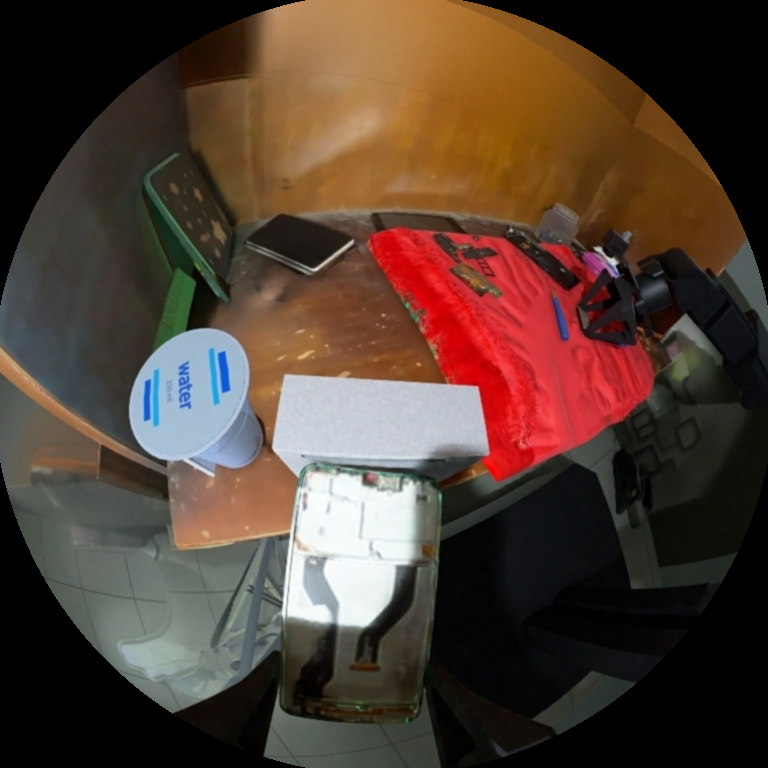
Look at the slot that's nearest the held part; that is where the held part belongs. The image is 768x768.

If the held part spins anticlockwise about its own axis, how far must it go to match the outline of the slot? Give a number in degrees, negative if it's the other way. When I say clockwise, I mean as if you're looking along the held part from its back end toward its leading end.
-1
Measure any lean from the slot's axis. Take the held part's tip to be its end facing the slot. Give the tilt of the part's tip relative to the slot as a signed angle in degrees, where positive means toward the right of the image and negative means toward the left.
+5°
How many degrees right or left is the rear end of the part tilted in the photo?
5° left.
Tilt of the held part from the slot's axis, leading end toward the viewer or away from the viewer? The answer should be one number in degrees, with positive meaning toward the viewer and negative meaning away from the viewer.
0
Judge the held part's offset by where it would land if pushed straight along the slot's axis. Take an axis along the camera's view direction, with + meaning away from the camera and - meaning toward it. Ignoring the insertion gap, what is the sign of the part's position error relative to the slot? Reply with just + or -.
+
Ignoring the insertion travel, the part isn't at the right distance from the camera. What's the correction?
Bring it closer to the camera.
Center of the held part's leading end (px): x=372, y=471
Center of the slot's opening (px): x=377, y=460
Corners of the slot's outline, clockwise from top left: x=300, y=454, x=450, y=458, x=446, y=462, x=302, y=458
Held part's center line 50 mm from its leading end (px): x=363, y=570
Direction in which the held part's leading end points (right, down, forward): [0.08, -0.86, 0.50]
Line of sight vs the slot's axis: 76 degrees
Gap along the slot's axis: 4.0 mm
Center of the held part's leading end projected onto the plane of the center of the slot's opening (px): x=372, y=463
